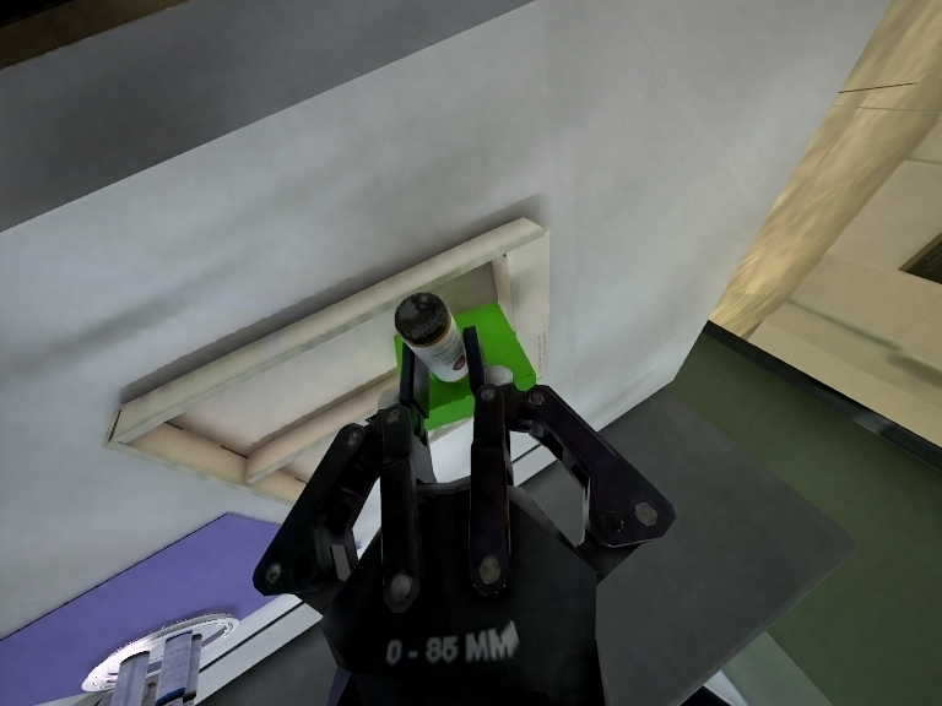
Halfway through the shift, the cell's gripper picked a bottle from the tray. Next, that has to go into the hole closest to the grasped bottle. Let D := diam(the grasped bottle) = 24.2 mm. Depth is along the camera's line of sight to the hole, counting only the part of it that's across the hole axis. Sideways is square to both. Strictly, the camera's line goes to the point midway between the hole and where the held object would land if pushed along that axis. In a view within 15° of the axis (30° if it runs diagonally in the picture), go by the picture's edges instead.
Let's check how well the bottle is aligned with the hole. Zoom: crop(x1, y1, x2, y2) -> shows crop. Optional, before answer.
crop(370, 210, 620, 460)
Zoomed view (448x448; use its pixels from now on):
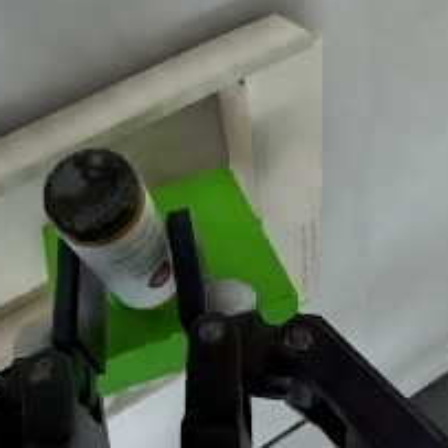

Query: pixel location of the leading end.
(154, 286)

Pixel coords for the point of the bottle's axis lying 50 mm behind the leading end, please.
(113, 225)

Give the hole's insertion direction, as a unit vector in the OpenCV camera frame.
[0.19, 0.62, 0.76]

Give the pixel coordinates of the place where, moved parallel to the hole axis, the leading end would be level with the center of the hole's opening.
(158, 297)

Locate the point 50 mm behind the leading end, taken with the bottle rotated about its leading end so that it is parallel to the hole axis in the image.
(112, 183)

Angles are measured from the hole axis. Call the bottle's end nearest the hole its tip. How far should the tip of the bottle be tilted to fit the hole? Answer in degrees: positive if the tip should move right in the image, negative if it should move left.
-5°

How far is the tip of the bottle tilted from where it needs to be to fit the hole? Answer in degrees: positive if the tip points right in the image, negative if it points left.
+5°

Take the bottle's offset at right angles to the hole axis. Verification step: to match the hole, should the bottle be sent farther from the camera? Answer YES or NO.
YES

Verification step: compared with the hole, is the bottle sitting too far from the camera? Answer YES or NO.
NO

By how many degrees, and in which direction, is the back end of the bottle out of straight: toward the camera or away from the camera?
16°, toward the camera

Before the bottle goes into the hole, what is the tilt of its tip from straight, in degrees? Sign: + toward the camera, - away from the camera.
-16°

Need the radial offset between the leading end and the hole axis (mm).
11.4 mm
